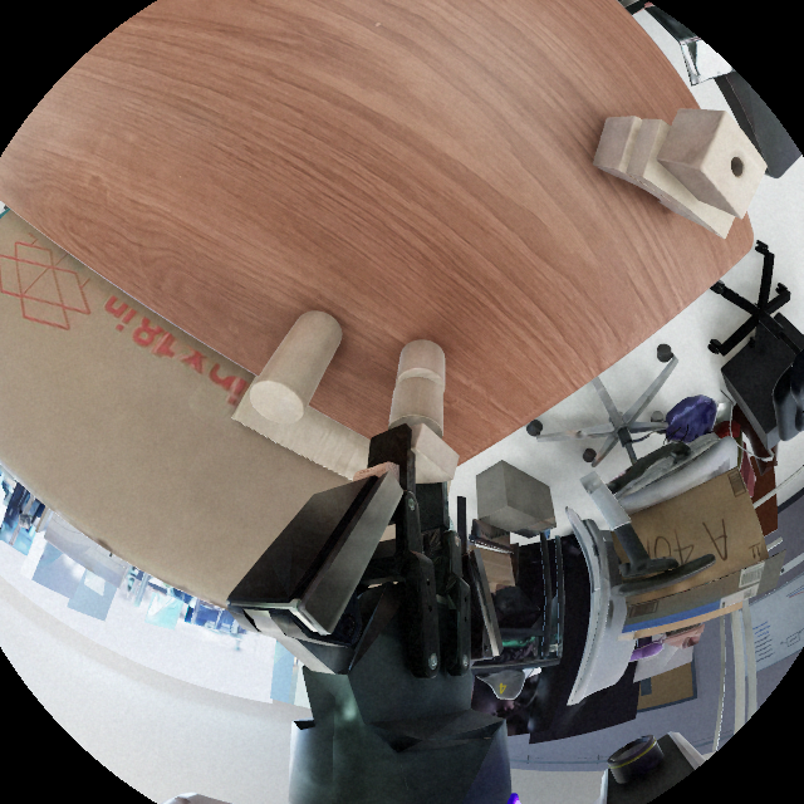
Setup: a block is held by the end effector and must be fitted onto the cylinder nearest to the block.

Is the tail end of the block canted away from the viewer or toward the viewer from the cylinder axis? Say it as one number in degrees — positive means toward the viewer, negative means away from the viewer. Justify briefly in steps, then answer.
If it were straight, the block would be seen about 52° from end-on
It's seen about 60° from end-on
Its tail end leans 60 - 52 = 8° away from the viewer, so its leading end points toward the viewer
Answer: -8

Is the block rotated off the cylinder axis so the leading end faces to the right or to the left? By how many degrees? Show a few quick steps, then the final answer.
Leading end at [420, 445]
10 mm back along its center line: [415, 461]
If it were straight, that would be at [419, 461]
The difference has a component of 4.2 px to the left
At about 2.04 px/mm, that's 4.2 / 2.04 = 2.1 mm
Its tail end leans asin(2.1 / 10) = 12° that way, so its leading end points to the right
Answer: right, 12°

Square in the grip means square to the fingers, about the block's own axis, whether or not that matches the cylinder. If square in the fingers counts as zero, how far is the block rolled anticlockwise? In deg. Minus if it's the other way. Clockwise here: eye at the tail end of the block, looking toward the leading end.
10

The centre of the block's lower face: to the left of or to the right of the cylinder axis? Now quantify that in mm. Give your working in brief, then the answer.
Leading end at [420, 445], cylinder at [415, 434]
Gap along the axis ≈ 6.2 mm
Pushed straight on, it lands at [421, 435]
Its miss has a component of 6.3 px to the right
Scale that way ≈ 1.92 px/mm
Offset = 6.3 / 1.92 = 3.3 mm
Answer: right, 3.3 mm
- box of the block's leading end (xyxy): [381, 421, 460, 463]
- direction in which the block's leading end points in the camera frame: [0.29, -0.75, 0.60]
